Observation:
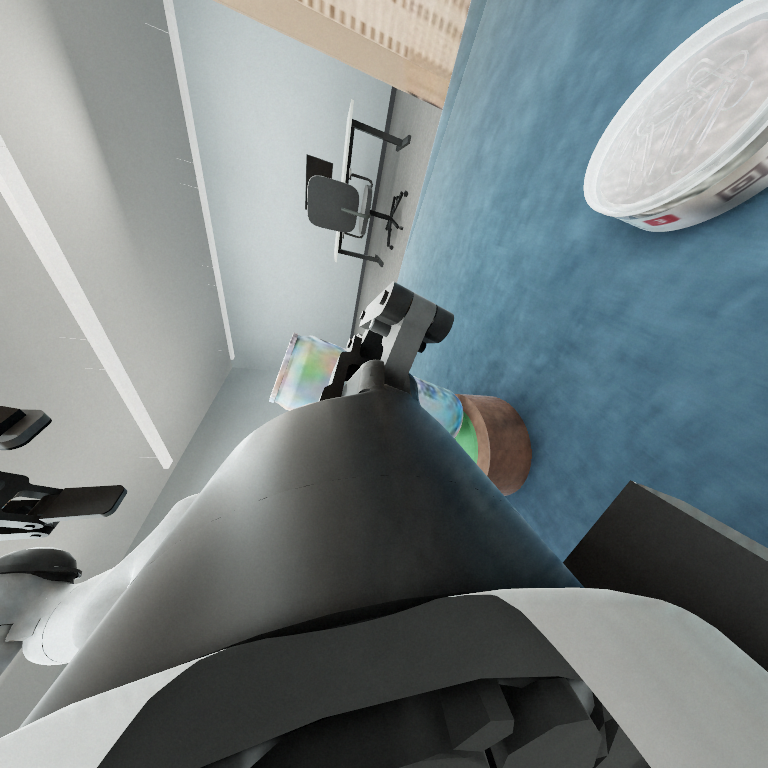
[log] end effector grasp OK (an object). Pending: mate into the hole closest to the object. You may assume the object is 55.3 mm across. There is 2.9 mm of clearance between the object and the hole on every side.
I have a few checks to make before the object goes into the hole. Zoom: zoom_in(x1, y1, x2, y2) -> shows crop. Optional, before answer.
zoom_in(240, 240, 570, 570)
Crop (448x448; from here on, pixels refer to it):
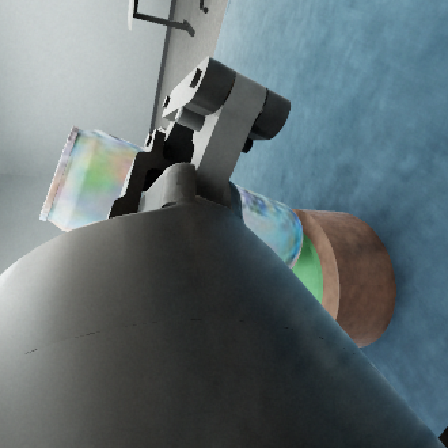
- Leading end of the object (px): [275, 242]
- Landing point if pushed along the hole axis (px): [285, 243]
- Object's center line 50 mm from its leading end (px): [216, 223]
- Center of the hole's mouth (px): [288, 276]
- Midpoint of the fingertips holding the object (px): [143, 196]

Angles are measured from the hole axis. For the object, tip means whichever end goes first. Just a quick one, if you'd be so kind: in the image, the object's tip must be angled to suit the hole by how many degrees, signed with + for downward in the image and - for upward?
-12.1°
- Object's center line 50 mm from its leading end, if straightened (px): [209, 240]
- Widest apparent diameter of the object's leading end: 73 px
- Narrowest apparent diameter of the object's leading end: 49 px
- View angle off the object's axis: 49.7 degrees
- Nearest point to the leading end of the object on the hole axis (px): [278, 276]
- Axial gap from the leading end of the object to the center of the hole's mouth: 8.3 mm

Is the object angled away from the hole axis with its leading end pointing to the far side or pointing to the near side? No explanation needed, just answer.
Far side

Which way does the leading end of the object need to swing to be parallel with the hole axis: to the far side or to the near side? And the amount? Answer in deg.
Near side, 10.4 degrees
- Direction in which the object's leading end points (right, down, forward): [0.86, 0.31, 0.40]

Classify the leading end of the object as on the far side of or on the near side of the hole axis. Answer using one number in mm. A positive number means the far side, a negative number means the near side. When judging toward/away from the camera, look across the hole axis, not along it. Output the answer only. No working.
1.4
